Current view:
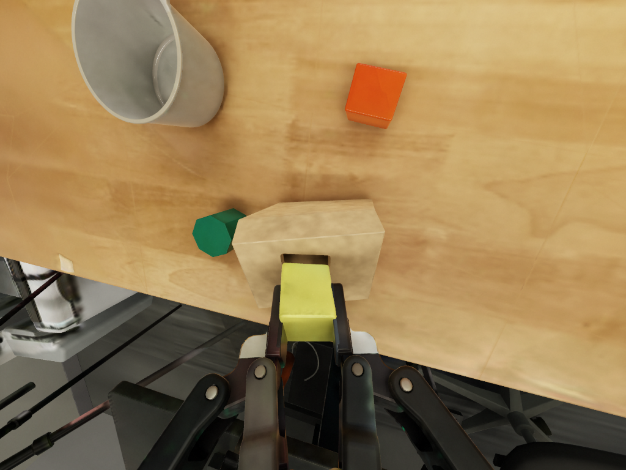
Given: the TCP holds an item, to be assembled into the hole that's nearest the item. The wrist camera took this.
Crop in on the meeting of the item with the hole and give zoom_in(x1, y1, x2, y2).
zoom_in(210, 210, 370, 370)
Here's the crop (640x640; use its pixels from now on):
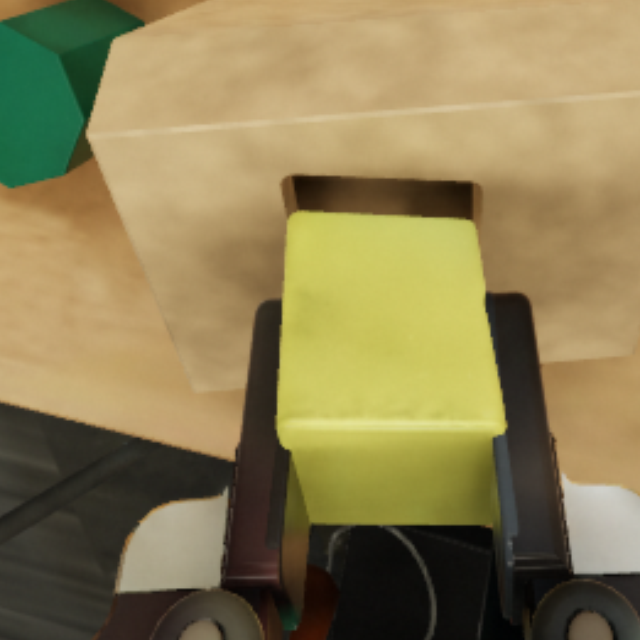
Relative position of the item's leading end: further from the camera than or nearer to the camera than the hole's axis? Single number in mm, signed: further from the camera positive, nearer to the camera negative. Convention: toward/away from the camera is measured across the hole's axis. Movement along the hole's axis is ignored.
-3.4
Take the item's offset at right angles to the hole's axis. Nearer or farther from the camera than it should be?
nearer
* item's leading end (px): (387, 271)
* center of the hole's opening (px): (387, 241)
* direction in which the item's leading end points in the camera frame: [-0.06, -0.67, 0.74]
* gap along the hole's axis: 8.6 mm
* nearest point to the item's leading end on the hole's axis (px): (390, 283)
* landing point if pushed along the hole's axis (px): (385, 229)
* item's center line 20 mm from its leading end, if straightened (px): (394, 385)
